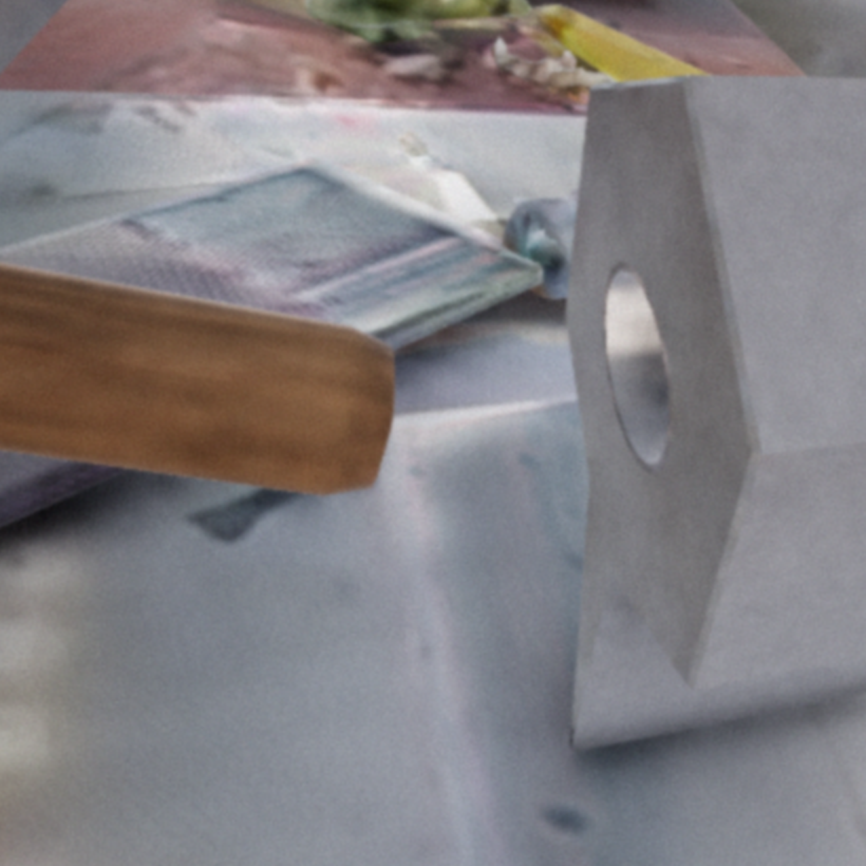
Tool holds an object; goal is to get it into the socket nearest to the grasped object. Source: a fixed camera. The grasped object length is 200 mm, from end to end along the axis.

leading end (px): [390, 417]
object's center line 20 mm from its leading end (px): [184, 384]
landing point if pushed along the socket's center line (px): [606, 398]
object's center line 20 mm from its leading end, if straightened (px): [183, 435]

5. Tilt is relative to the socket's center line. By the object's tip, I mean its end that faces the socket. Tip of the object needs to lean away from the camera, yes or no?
No

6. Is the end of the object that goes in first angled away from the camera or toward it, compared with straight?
away

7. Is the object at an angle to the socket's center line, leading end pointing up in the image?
no

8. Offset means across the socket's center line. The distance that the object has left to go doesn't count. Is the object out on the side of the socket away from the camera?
Yes

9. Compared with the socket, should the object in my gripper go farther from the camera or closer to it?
It should go closer to the camera.
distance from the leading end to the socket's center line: 13.5 mm
